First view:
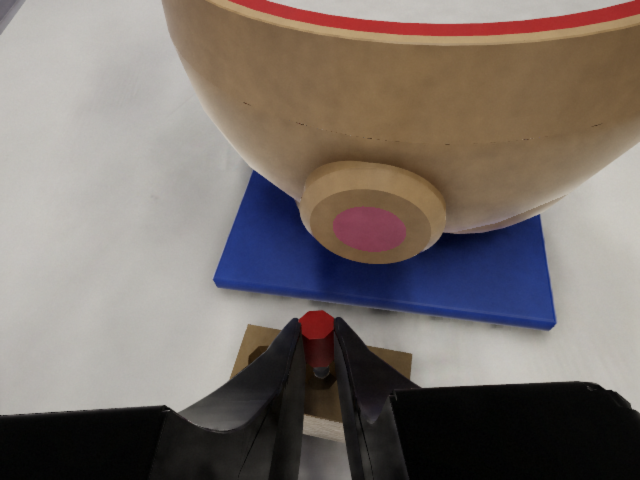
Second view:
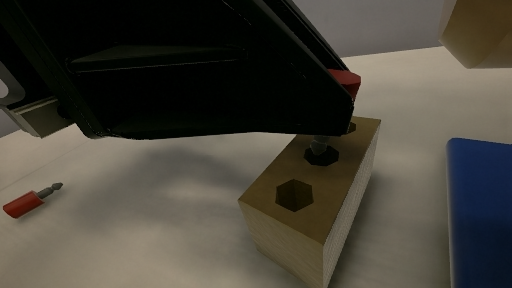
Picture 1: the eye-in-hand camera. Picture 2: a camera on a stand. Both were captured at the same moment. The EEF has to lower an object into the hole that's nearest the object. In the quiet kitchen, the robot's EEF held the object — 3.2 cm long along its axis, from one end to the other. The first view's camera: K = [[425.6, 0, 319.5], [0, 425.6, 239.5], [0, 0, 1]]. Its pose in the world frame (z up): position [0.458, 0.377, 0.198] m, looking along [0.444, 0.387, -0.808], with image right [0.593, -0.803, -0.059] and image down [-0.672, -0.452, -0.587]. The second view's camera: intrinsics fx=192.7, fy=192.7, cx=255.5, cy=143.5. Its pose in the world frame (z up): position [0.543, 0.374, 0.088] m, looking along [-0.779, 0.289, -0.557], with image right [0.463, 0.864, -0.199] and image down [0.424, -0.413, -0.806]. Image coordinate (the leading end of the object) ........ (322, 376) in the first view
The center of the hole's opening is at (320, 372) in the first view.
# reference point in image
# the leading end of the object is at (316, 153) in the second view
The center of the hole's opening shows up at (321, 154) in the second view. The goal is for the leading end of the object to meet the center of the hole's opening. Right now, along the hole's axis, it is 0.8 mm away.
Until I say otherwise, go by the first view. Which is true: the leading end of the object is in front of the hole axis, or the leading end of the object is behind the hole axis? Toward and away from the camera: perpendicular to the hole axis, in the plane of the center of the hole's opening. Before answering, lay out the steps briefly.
The first view: leading end at (322, 376), hole at (320, 372)
The second view: leading end at (316, 153), hole at (321, 154)
Let g be the gap along the axis, d the offset away from the first view's camera, and s the offset to the right in the first view
s ≈ 0.4 mm
In the first view it looks -1.4 mm out along the axis: 0.32 g + 0.95 d = -1.4
In the second view it looks 0.4 mm out along the axis: 0.77 g - 0.01 d - 0.63 s = 0.4
Solving: g = 0.8 mm, d = -1.8 mm
Final answer: in front
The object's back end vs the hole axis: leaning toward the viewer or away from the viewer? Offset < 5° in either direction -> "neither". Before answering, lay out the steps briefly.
Leading end at (322, 376)
30 mm back along its center line: (316, 326)
If it were straight, that would be at (317, 345)
The difference has a component of 19.9 px away from the viewer
At about 2.85 px/mm, that's 19.9 / 2.85 = 7.0 mm
Its back end leans asin(7.0 / 30) = 13° that way, so its leading end points toward the viewer
Final answer: away
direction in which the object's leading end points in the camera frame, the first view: [0.07, 0.76, 0.65]
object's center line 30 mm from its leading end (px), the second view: (338, 80)
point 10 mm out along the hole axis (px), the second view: (320, 134)
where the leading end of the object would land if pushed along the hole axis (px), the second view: (316, 155)
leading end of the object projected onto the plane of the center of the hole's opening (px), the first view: (322, 376)
